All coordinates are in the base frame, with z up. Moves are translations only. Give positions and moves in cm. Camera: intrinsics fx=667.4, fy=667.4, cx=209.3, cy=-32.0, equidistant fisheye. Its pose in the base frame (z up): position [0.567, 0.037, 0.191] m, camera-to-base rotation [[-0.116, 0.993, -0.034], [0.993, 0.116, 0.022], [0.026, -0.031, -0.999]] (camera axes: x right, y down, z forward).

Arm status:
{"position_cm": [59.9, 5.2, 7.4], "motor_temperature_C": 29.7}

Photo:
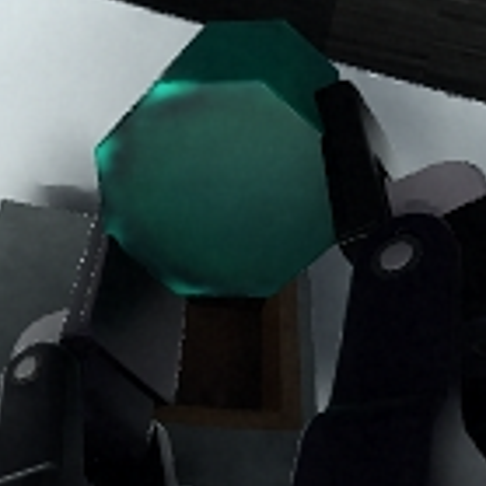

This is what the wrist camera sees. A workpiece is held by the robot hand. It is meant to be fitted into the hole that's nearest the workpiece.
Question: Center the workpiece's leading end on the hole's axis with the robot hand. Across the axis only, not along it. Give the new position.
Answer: [59.8, 4.8, 7.3]
